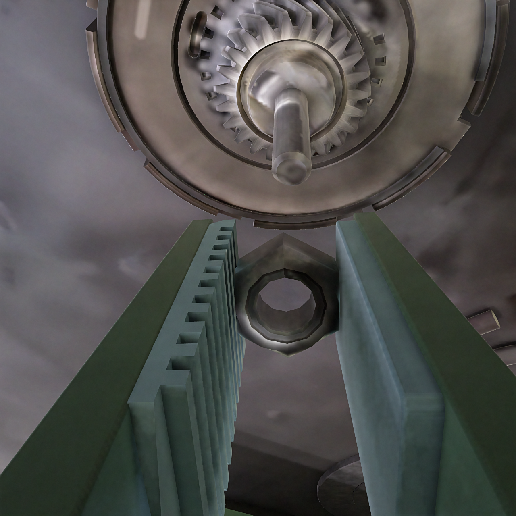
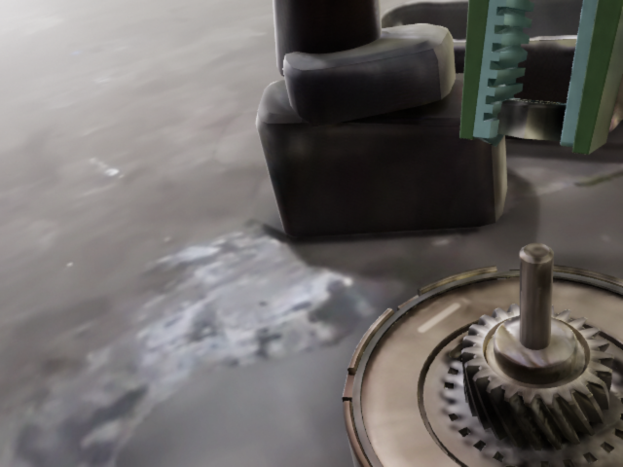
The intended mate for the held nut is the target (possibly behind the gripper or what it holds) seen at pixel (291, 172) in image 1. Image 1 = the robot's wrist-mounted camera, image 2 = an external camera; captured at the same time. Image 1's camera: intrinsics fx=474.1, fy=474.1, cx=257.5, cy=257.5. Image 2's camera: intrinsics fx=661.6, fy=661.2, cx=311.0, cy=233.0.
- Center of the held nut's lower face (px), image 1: (285, 286)
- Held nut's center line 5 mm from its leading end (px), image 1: (285, 298)
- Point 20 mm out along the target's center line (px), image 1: (291, 228)
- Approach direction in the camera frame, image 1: [0.05, -0.68, 0.73]
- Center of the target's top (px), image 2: (536, 250)
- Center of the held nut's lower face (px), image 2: (534, 136)
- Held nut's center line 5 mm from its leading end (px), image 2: (537, 115)
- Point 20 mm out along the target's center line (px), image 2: (537, 189)
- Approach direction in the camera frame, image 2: [0.18, 0.81, 0.56]
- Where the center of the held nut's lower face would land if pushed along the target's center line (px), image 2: (532, 249)
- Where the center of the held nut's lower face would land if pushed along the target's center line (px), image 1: (286, 172)
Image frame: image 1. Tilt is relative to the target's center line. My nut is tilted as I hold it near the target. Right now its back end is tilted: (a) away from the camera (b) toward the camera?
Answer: b
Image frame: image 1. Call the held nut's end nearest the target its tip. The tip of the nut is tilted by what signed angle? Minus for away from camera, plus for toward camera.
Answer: -24°
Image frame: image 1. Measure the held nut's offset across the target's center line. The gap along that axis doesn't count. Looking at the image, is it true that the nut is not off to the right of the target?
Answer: Yes
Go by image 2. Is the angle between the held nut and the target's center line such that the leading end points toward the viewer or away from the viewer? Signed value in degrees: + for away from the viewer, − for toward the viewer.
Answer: -23
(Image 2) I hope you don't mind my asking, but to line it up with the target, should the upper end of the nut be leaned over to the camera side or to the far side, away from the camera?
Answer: Camera side
